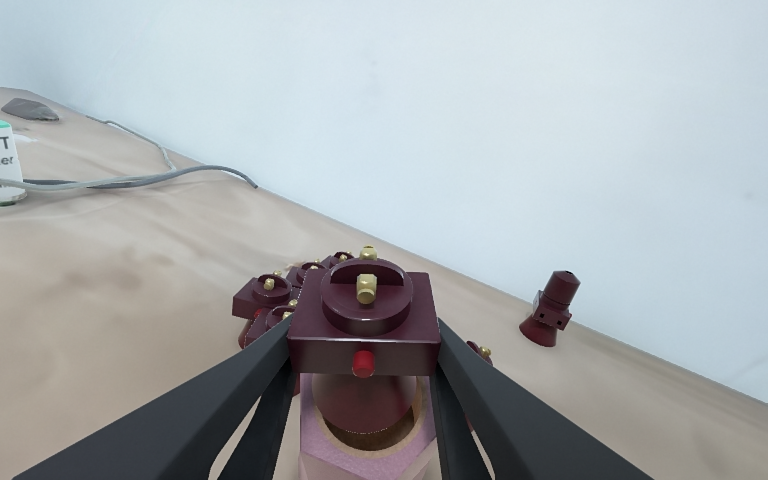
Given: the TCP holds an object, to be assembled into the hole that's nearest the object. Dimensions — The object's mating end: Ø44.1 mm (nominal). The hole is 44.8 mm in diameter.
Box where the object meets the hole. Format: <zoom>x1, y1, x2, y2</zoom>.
<zoom>180, 200, 460, 480</zoom>
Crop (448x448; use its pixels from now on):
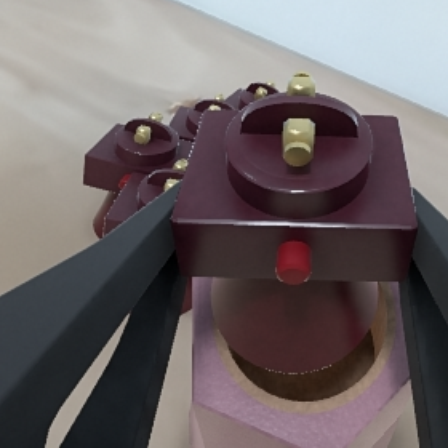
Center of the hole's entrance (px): (305, 307)
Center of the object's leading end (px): (295, 286)
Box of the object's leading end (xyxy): [211, 218, 377, 375]
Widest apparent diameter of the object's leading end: 167 px
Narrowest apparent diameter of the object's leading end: 155 px
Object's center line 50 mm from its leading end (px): (299, 150)
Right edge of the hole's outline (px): (387, 313)
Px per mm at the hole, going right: 3.6
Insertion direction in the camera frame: [-0.07, 0.77, 0.64]
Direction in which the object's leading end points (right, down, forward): [-0.05, 0.82, 0.57]
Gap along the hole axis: 7.6 mm
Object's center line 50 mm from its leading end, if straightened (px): (303, 166)
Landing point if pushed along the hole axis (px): (294, 299)

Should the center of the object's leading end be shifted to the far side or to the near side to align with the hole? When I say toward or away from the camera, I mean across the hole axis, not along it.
Near side

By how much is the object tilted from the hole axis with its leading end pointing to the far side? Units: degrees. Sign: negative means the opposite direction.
-5

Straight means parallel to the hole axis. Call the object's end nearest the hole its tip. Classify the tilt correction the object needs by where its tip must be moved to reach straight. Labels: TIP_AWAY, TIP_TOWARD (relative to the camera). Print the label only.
TIP_AWAY

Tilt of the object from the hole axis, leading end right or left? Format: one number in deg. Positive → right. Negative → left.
1

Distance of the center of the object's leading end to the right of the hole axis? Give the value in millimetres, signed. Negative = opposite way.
-3.2

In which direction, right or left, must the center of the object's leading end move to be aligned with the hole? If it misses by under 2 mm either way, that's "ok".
Right
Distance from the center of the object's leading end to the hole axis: 3.8 mm
